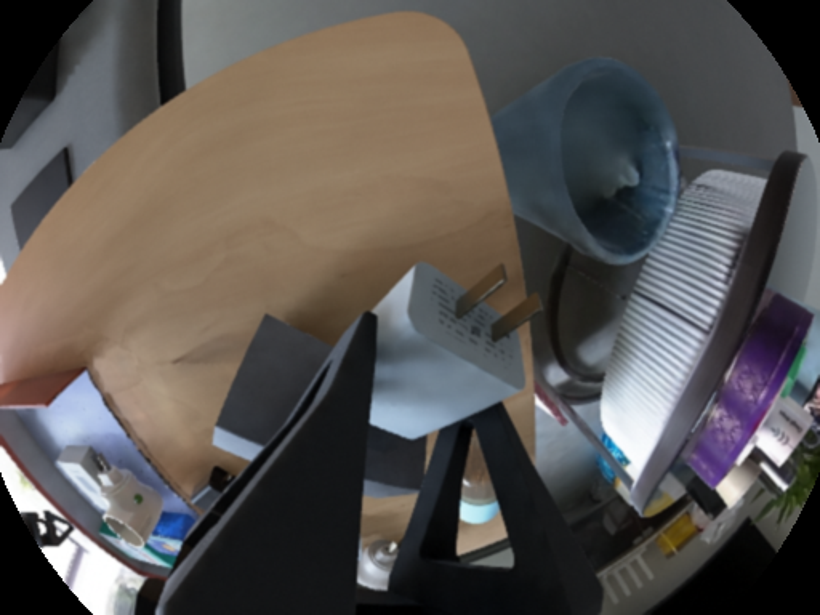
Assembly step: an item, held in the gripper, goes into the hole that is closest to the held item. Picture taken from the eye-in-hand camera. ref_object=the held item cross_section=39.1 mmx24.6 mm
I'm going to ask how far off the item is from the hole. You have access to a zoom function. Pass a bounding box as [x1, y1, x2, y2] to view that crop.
[240, 140, 590, 490]
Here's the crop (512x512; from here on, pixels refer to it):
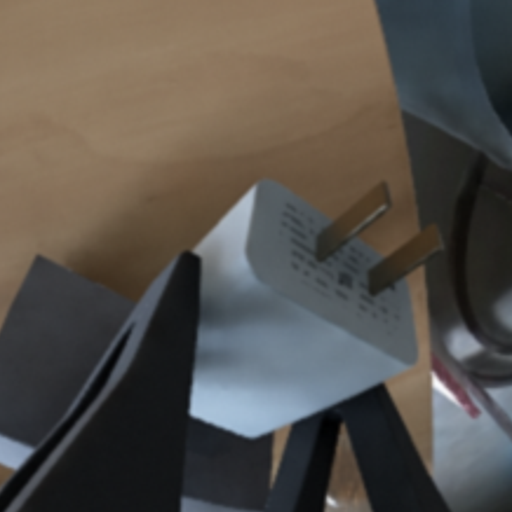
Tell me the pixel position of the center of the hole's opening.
x=172, y=400
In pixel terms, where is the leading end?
x=201, y=372
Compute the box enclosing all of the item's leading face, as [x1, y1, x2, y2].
[113, 296, 269, 443]
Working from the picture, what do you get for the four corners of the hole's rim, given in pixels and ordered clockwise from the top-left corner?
x=116, y=333, x=237, y=383, x=229, y=463, x=92, y=418
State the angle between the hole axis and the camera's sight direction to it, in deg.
32 deg
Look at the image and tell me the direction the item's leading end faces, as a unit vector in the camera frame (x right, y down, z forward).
[-0.58, 0.54, 0.61]
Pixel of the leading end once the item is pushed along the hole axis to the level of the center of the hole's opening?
x=168, y=392
